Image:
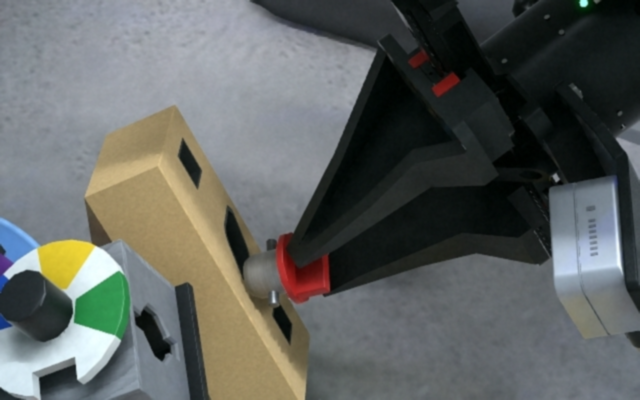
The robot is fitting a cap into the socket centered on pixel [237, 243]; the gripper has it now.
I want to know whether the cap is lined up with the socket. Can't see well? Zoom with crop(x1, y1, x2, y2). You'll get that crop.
crop(170, 170, 400, 400)
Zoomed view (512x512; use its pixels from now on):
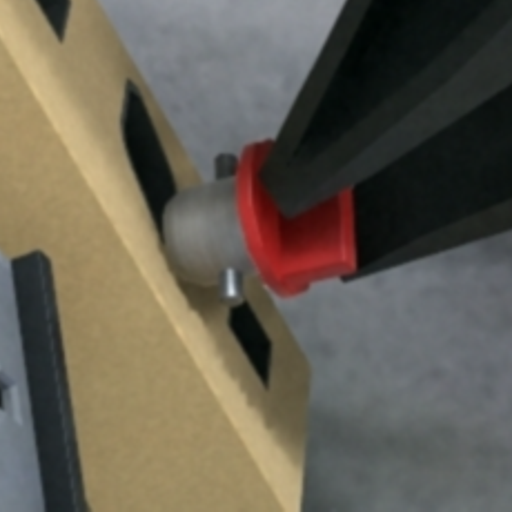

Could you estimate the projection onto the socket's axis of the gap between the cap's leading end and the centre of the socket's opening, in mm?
1.9

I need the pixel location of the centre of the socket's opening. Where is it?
[150, 164]

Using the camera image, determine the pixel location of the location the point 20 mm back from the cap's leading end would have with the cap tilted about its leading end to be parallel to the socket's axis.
[287, 197]

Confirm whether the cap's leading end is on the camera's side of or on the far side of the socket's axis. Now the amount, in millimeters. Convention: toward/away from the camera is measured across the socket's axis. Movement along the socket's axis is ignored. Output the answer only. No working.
6.6 mm to the camera's side

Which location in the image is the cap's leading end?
[179, 240]

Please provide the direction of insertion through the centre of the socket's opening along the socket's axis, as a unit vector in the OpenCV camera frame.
[-0.90, 0.37, 0.24]

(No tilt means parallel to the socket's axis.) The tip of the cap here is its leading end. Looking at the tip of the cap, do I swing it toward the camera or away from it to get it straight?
Toward

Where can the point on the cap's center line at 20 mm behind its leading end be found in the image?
[289, 215]

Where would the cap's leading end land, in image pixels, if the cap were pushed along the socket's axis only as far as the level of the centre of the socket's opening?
[170, 244]

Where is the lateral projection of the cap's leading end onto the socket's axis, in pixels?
[160, 160]

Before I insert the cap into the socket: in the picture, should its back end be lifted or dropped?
Lifted

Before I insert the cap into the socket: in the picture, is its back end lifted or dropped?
Dropped
